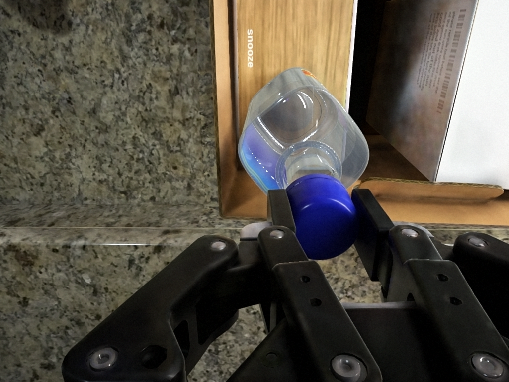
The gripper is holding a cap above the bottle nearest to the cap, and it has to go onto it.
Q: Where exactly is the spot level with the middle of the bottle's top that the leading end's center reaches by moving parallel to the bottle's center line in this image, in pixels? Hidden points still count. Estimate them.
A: (313, 200)
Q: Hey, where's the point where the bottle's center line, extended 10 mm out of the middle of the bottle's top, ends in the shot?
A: (315, 197)
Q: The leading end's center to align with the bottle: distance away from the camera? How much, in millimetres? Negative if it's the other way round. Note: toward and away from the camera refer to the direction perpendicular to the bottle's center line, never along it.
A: -5.9
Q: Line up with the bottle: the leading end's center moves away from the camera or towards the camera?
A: towards
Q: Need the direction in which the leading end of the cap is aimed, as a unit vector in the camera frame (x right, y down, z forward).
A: [-0.03, -0.46, 0.89]
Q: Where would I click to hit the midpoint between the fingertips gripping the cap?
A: (315, 208)
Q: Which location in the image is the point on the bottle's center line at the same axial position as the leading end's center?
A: (313, 191)
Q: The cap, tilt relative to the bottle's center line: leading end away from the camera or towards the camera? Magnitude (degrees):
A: towards, 6 degrees
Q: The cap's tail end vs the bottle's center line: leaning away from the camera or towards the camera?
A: away
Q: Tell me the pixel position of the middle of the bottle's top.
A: (312, 188)
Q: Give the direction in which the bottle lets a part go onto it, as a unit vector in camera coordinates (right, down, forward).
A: [0.04, -0.38, 0.92]
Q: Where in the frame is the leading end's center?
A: (314, 204)
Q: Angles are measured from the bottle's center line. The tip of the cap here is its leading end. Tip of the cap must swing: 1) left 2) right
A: 2
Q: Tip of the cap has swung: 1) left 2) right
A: 1
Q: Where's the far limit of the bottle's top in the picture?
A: (319, 213)
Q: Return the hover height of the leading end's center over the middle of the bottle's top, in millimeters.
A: 4.1 mm
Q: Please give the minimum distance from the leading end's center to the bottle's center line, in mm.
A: 6.1 mm
